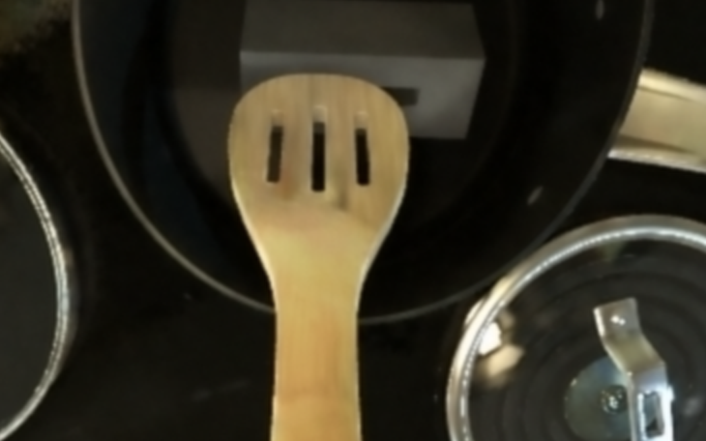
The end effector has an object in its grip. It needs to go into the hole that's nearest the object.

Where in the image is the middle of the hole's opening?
(345, 97)
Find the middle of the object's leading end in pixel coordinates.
(320, 80)
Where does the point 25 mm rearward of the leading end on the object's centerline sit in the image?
(319, 118)
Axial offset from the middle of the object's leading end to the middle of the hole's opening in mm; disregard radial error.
7 mm
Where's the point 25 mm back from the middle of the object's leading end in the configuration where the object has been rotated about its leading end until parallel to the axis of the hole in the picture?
(319, 119)
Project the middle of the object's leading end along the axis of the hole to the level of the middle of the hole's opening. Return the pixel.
(320, 70)
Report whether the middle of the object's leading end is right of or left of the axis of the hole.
Left
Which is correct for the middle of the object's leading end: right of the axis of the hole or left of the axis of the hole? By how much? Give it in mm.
Left, 9 mm
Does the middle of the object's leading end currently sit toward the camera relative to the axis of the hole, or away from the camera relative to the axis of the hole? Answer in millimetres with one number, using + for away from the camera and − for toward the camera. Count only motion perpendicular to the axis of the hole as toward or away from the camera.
-10
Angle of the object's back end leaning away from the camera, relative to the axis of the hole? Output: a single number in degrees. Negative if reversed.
0
